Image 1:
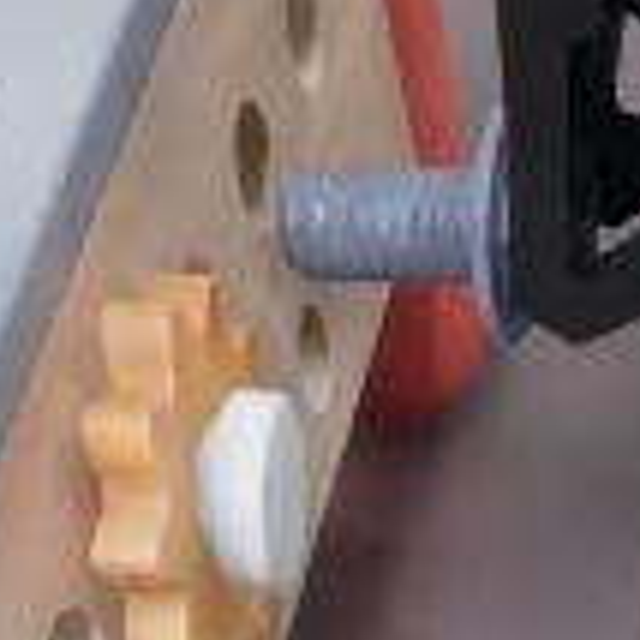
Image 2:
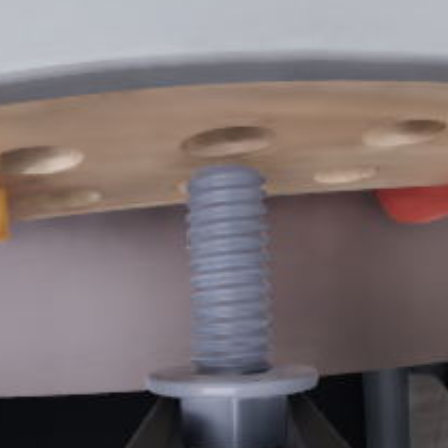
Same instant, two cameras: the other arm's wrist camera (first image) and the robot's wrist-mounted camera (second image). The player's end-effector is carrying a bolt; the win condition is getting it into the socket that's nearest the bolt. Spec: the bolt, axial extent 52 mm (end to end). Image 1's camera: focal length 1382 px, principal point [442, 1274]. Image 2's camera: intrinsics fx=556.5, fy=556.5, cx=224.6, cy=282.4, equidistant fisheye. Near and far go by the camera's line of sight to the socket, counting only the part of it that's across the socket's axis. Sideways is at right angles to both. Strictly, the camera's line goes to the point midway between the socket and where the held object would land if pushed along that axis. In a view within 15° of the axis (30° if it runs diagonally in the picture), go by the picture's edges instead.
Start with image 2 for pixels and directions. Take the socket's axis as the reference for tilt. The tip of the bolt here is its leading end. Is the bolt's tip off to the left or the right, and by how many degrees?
The right, 5°

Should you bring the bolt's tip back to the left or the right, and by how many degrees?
The left, 5°

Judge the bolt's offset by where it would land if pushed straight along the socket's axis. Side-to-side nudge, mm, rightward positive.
1 mm

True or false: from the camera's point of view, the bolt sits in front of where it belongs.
False

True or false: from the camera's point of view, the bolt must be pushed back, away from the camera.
False

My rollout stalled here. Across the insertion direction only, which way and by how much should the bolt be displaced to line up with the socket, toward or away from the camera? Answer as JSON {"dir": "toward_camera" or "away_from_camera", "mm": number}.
{"dir": "toward_camera", "mm": 10}
